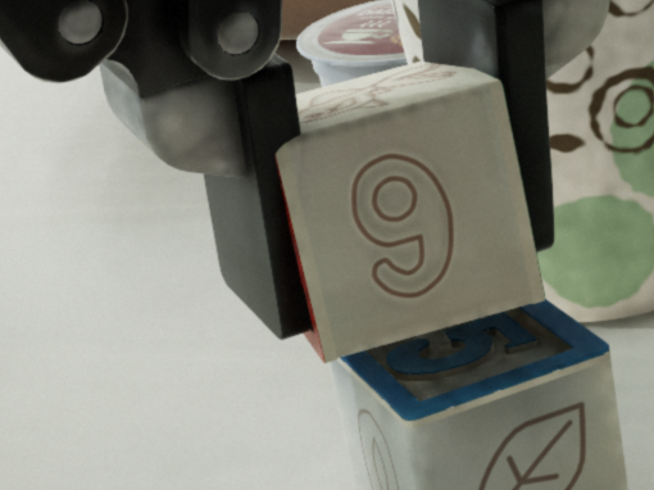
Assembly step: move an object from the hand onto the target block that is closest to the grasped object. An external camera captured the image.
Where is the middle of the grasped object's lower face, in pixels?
x=410, y=306

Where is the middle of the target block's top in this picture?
x=462, y=340

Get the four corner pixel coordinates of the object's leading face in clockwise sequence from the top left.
x=285, y=309, x=484, y=253, x=547, y=302, x=325, y=365

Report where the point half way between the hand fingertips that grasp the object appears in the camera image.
x=386, y=267

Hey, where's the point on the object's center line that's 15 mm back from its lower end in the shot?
x=386, y=201

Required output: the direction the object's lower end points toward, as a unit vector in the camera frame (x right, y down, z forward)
[0.22, 0.93, 0.29]

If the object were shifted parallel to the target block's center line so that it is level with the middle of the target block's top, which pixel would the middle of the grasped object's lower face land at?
x=414, y=331

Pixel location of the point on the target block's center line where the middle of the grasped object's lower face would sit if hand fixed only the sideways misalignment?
x=458, y=314

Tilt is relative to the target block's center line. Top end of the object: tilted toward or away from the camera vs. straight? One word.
away

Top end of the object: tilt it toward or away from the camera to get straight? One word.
toward

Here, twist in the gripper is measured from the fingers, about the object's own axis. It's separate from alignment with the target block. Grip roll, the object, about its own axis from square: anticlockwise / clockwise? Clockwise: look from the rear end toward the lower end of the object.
Clockwise

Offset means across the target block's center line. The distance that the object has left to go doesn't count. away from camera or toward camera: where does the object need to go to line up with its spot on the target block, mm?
toward camera, 5 mm

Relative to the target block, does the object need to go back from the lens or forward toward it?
Forward toward the lens, 5 mm.

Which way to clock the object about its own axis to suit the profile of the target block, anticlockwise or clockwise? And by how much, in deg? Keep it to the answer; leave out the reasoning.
8 degrees anticlockwise

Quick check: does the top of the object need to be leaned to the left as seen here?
No.

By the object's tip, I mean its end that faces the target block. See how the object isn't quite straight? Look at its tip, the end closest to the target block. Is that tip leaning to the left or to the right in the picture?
Right
